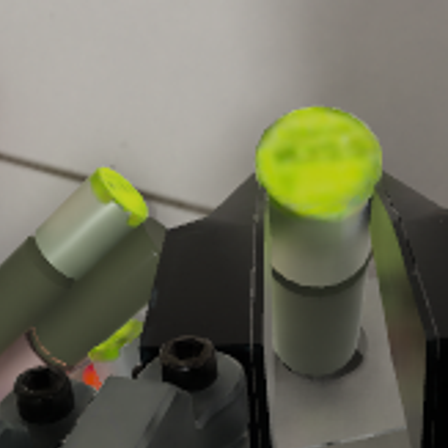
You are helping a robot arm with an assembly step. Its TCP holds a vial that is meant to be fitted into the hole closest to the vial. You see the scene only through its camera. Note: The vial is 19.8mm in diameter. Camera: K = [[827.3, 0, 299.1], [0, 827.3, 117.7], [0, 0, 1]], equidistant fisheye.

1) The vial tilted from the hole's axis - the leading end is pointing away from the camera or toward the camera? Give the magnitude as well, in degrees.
Away, 17°
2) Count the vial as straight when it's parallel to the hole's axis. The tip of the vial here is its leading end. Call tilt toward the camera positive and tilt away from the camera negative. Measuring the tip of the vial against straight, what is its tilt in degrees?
-17°
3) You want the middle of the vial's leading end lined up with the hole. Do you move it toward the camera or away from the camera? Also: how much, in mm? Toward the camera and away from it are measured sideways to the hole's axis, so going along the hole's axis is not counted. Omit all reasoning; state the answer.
Away, 1.2 mm
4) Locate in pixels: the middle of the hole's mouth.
(322, 344)
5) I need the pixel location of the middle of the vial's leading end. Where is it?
(315, 338)
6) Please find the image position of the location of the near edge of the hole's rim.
(323, 381)
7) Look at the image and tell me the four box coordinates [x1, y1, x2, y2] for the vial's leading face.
[273, 300, 356, 377]
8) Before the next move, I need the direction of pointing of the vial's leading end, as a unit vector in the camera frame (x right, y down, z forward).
[0.01, 0.59, 0.81]
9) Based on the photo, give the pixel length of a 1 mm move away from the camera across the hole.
3.3
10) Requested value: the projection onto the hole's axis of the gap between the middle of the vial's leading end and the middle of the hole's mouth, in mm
3.9 mm
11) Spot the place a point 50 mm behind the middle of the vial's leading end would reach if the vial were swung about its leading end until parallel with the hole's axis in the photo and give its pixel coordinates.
(307, 178)
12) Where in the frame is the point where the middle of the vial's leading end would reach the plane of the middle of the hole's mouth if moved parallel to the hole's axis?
(315, 348)
